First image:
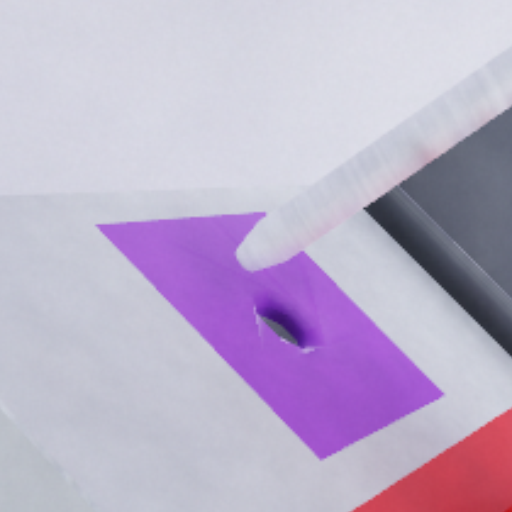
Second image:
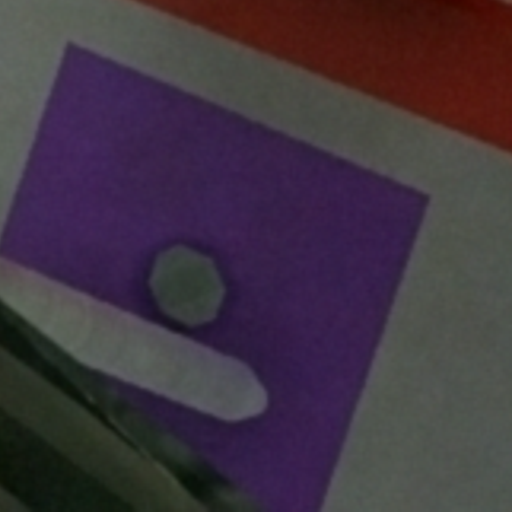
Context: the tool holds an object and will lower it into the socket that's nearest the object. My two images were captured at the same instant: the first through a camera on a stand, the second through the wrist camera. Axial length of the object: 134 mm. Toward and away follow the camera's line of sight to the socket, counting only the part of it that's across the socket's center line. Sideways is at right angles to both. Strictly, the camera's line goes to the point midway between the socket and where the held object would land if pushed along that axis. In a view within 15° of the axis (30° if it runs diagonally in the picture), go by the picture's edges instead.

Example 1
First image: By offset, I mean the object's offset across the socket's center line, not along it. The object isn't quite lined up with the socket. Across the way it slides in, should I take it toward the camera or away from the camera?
away
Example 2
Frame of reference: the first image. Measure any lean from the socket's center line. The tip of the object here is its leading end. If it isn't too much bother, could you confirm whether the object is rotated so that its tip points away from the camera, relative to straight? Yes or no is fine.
No
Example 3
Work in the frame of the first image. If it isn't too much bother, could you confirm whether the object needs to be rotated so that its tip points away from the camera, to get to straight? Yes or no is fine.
Yes
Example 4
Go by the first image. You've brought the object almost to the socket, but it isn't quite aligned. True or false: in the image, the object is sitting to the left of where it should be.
True
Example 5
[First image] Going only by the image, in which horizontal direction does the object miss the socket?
Leftward
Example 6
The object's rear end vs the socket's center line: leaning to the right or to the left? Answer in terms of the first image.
right
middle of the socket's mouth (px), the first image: (288,318)
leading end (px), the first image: (241,262)
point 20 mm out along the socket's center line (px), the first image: (393,188)
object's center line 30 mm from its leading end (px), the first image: (477,99)
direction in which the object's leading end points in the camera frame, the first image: [-0.83, 0.56, 0.07]
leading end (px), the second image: (253,399)
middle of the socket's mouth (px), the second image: (179,288)
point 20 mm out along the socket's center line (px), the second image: (113,314)
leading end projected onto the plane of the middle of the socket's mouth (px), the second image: (268,389)
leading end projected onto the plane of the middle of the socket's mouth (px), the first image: (213,300)
